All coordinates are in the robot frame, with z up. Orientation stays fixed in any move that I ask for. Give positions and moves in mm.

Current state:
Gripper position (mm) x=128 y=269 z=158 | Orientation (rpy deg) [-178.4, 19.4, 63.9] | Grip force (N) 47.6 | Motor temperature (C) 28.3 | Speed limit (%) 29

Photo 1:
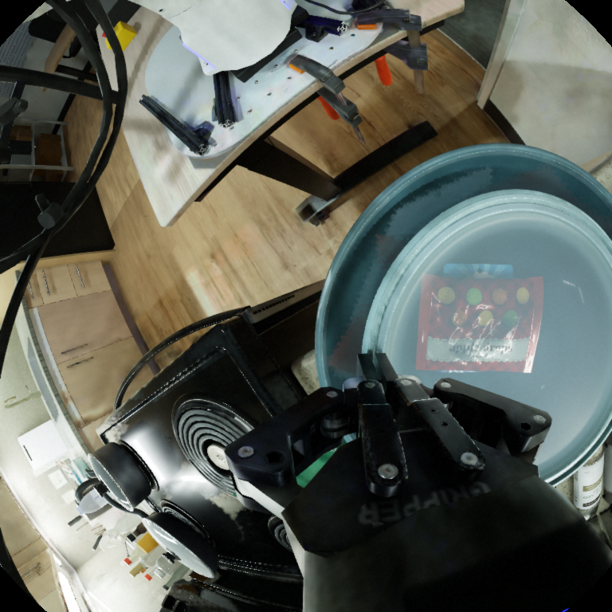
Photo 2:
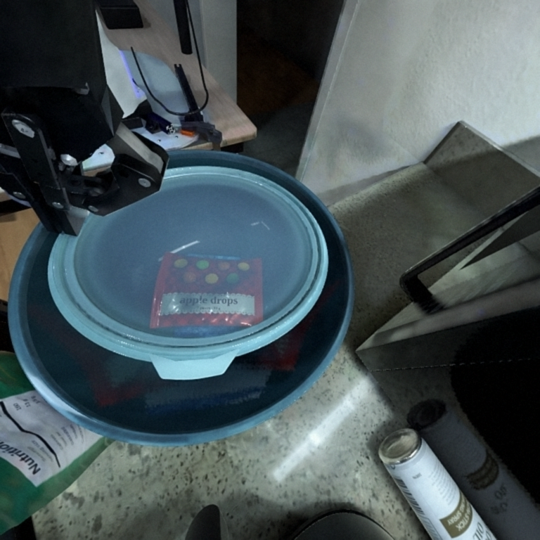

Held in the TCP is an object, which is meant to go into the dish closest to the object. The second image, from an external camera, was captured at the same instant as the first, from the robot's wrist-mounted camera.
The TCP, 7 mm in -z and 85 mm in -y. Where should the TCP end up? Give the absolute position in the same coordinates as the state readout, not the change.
x=128 y=184 z=151
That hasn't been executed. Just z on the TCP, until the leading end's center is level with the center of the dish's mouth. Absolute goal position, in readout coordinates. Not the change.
x=128 y=269 z=143
